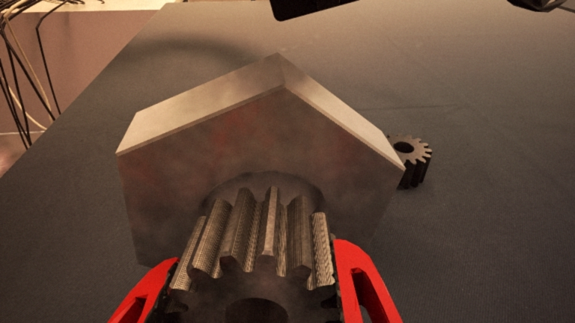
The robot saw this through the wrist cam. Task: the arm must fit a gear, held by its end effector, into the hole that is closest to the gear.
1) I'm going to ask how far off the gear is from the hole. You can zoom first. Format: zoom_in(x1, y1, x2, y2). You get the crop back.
zoom_in(100, 63, 360, 323)
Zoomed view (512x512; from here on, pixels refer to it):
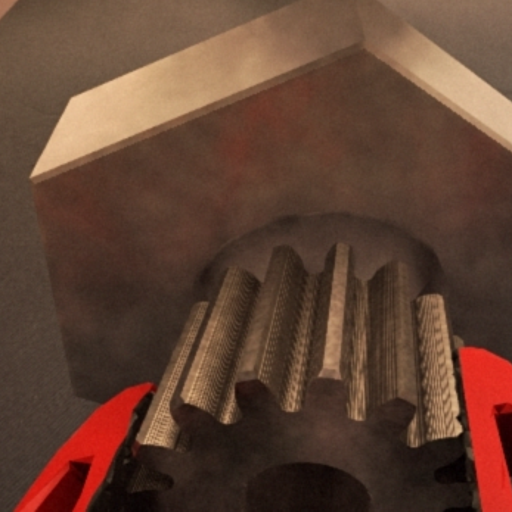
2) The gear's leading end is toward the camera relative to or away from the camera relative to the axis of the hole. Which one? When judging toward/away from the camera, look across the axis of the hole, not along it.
Toward
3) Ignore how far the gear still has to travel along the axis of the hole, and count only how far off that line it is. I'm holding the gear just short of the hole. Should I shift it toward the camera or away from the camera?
I should shift it away from the camera.
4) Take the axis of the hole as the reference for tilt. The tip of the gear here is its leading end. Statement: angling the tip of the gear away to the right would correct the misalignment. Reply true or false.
false
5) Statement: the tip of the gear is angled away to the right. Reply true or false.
true
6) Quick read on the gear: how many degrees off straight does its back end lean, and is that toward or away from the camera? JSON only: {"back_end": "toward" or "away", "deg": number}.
{"back_end": "toward", "deg": 11}
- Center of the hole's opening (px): [322, 310]
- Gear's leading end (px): [324, 357]
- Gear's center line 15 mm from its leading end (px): [315, 436]
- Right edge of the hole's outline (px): [449, 298]
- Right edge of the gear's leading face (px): [463, 356]
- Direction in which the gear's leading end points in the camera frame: [0.02, -0.46, 0.89]
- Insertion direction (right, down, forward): [-0.12, -0.61, 0.78]
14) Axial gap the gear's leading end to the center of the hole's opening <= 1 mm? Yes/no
No
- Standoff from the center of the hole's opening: 12.7 mm
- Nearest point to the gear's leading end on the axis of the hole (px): [327, 372]
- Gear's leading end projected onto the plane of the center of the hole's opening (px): [319, 296]
